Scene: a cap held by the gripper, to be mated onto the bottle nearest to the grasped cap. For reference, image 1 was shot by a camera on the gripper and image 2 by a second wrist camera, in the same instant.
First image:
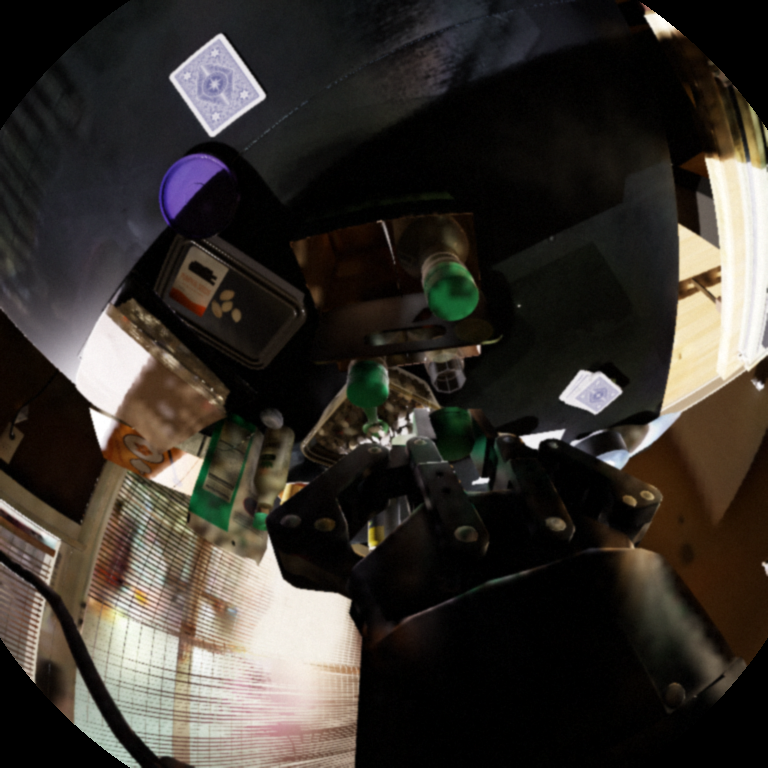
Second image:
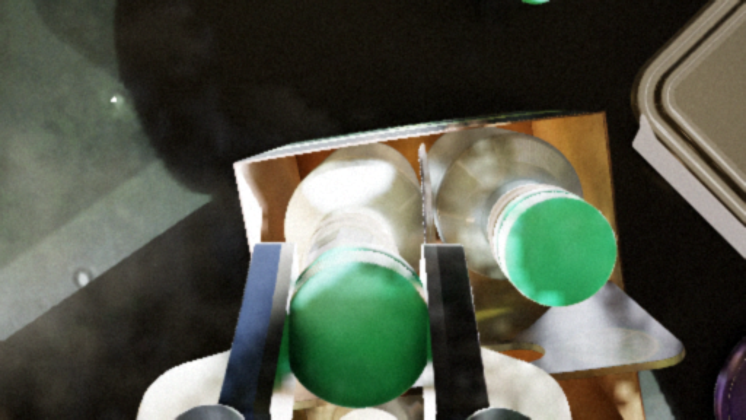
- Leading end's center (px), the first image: (447, 421)
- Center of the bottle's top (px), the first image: (448, 381)
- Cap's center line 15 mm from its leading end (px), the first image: (451, 444)
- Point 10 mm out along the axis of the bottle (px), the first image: (451, 393)
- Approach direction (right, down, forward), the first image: [-0.02, -0.70, 0.71]
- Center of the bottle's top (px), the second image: (345, 281)
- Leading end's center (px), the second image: (359, 307)
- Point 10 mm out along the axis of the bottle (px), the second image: (342, 293)
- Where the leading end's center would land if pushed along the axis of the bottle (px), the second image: (364, 270)
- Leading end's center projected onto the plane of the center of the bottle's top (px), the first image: (440, 384)
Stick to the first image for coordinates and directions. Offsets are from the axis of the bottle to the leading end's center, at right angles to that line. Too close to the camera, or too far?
Too far.
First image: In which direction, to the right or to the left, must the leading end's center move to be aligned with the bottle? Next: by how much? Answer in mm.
Right, 5.0 mm
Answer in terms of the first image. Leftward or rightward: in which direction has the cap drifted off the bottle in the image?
Leftward
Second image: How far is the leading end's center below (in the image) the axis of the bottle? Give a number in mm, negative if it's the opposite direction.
-2.6
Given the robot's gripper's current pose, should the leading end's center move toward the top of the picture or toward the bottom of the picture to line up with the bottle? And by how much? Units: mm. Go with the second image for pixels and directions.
Down, 2.6 mm
